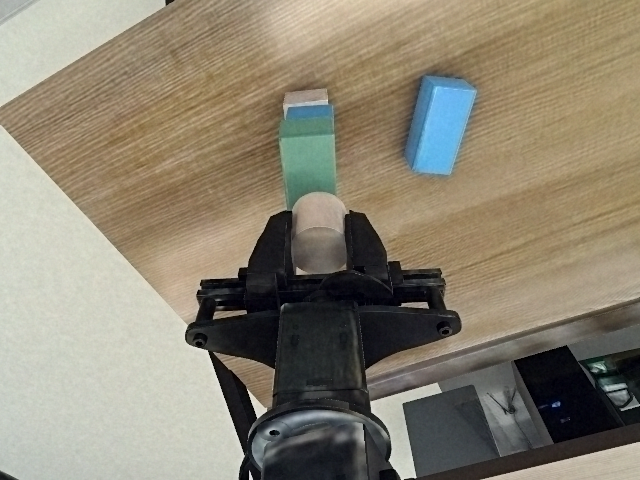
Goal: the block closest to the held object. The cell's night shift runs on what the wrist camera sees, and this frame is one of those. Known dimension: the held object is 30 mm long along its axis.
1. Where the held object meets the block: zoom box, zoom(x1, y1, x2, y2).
zoom(260, 80, 430, 250)
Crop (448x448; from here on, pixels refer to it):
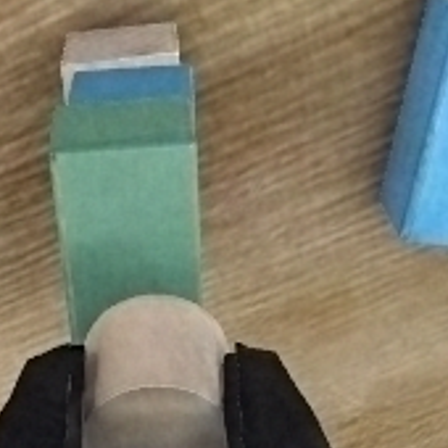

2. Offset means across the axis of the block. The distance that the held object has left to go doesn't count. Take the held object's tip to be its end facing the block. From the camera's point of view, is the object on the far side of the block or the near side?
The far side

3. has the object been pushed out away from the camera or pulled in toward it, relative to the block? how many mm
pushed out away from the camera, 1.4 mm

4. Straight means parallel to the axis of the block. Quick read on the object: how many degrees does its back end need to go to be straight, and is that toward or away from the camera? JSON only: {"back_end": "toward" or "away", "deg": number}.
{"back_end": "toward", "deg": 3}

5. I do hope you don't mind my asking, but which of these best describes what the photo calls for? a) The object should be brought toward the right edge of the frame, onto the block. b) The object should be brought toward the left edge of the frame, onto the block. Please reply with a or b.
b
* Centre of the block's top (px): [133, 283]
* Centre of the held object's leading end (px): [156, 356]
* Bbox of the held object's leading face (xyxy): [83, 293, 228, 414]
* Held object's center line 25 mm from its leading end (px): [157, 434]
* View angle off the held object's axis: 34 degrees
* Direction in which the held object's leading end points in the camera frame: [-0.01, -0.61, 0.79]
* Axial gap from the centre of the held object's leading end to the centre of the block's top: 27.9 mm
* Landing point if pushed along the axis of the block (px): [154, 289]
